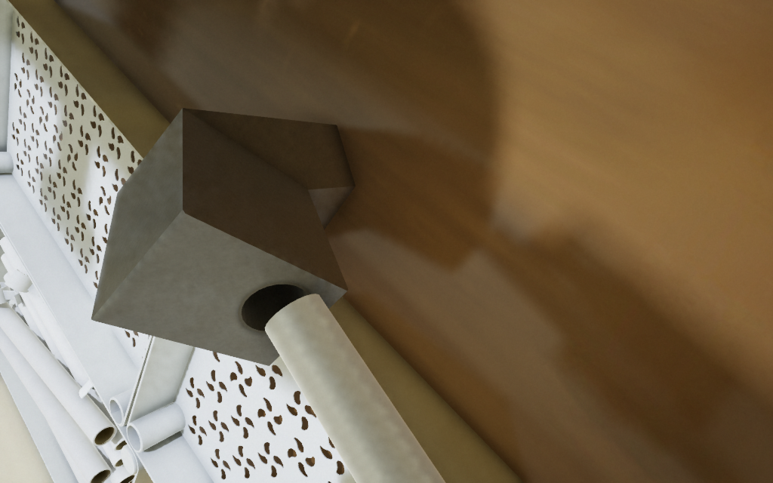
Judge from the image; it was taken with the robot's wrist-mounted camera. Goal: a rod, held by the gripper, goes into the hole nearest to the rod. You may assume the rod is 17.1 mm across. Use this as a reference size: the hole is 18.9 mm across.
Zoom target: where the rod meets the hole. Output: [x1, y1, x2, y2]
[190, 153, 520, 483]
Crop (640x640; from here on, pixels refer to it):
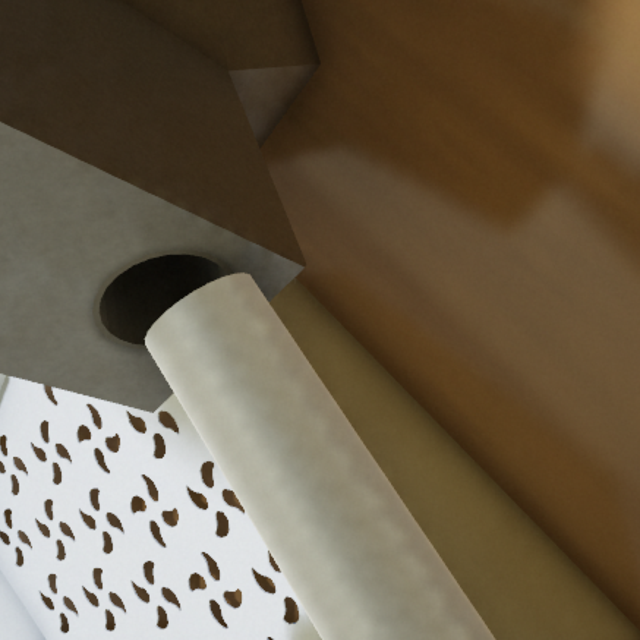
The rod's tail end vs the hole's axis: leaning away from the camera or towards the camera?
away
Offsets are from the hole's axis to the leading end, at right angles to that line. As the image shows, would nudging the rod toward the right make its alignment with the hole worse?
Yes
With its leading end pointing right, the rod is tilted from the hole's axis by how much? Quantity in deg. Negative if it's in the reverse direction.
-17.1
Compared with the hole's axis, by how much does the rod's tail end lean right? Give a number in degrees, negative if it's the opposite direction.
+17.1
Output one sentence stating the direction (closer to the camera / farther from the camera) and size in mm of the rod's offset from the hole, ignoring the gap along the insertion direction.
The rod is 2 mm closer to the camera.
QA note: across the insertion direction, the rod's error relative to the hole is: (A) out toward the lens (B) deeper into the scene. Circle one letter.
A
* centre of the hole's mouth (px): (167, 301)
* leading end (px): (200, 310)
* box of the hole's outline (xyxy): [98, 254, 232, 345]
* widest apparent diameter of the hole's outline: 136 px
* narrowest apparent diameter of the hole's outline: 87 px
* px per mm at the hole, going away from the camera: 4.6
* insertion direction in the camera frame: [-0.35, -0.61, 0.71]
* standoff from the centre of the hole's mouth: 5 mm
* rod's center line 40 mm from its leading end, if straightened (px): (271, 586)
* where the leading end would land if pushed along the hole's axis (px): (194, 286)
